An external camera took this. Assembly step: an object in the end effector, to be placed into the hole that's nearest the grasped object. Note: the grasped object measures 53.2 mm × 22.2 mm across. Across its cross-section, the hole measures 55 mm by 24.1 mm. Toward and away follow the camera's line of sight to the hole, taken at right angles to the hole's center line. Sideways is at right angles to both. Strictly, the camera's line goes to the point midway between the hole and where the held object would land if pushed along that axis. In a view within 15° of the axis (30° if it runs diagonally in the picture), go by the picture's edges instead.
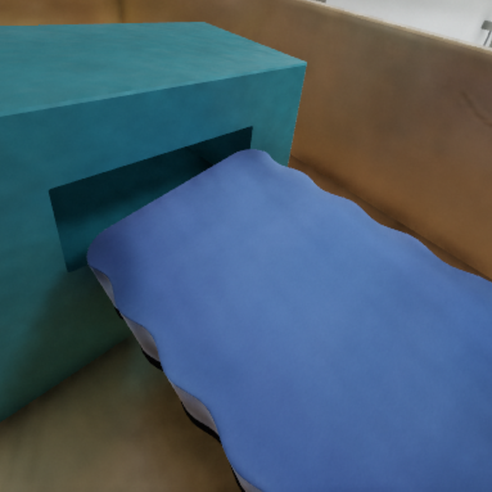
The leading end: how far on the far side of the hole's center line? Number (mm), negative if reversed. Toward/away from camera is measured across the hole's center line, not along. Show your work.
Leading end at (183, 214), hole at (173, 189)
Gap along the axis ≈ 1.8 mm
Pushed straight in, it lands at (179, 211)
Its miss has a component of 19.4 px away from the camera
Scale that way ≈ 2.42 px/mm
Offset = 19.4 / 2.42 = 8.0 mm
Answer: 8.0
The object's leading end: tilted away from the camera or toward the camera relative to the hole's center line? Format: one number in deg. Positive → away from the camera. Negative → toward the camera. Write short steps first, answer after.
If it were straight, the object would be seen about 51° from end-on
It's seen about 50° from end-on
Its rear end leans 51 - 50 = 1° toward the camera, so its leading end points away from the camera
Answer: 1
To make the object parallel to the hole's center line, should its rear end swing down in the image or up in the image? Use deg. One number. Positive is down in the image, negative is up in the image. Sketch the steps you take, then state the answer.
Leading end at (183, 214)
50 mm back along its center line: (324, 338)
If it were straight, that would be at (323, 341)
The difference has a component of 2.7 px up in the image
At about 5.13 px/mm, that's 2.7 / 5.13 = 0.5 mm
Its rear end leans asin(0.5 / 50) = 1° that way, so its leading end points down in the image
Answer: 1
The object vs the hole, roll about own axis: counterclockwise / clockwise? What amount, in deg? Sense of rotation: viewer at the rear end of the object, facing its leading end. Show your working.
Across its leading end, its midline runs from (104, 265) to (243, 175)
Matched to the hole, that would run from (99, 253) to (243, 186)
So it's rolled about 11° counterclockwise
Answer: counterclockwise, 11°
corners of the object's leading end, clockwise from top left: (87, 236), (240, 147), (245, 199), (118, 289)
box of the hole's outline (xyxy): [45, 125, 252, 273]
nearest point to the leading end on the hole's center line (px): (177, 192)
